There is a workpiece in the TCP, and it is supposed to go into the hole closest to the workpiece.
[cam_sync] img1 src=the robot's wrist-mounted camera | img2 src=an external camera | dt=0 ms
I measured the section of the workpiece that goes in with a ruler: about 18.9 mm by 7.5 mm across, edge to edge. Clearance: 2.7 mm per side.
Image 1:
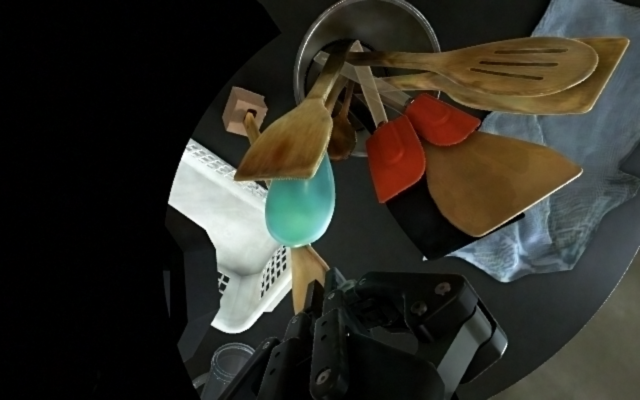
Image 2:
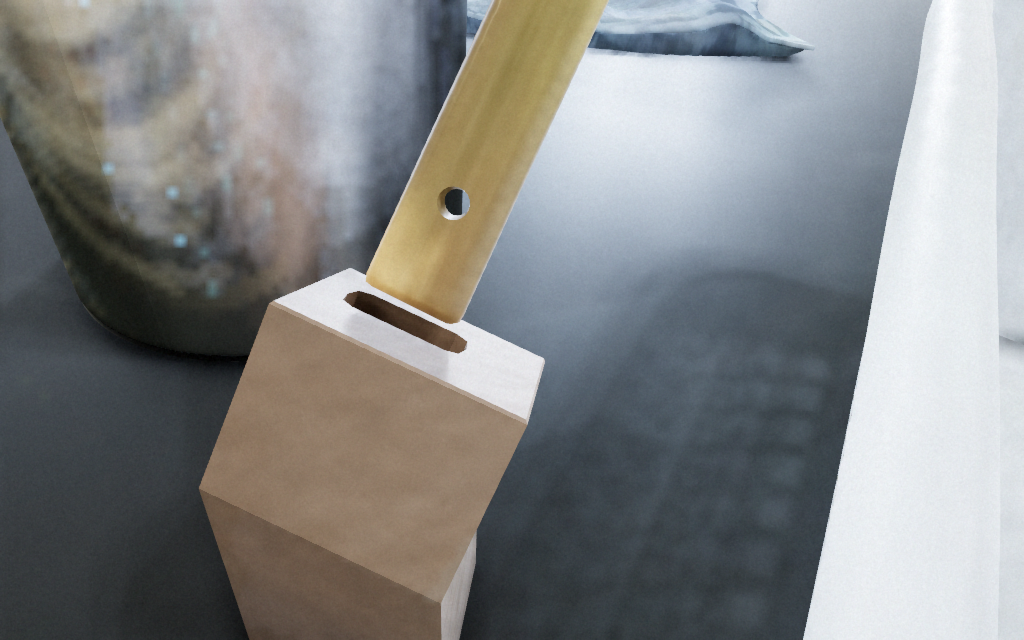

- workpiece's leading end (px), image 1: (247, 118)
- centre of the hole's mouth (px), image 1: (249, 117)
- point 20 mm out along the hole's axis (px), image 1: (253, 125)
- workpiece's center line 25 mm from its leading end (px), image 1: (251, 129)
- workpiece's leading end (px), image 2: (410, 304)
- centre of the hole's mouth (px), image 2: (407, 321)
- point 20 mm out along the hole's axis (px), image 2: (449, 222)
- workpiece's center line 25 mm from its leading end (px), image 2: (468, 176)
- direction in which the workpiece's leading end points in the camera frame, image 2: [-0.43, 0.88, 0.22]
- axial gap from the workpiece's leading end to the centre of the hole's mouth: 4.2 mm
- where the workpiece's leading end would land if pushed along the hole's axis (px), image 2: (401, 325)
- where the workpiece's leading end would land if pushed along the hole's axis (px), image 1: (246, 116)

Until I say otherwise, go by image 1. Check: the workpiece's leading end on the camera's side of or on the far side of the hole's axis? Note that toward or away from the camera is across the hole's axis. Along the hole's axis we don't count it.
camera's side

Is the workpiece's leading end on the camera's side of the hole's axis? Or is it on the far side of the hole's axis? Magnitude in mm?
2.5 mm to the camera's side

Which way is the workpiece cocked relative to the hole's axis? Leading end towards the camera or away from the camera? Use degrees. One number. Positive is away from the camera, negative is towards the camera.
-1.2

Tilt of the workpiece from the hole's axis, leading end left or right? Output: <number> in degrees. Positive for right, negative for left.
0.5
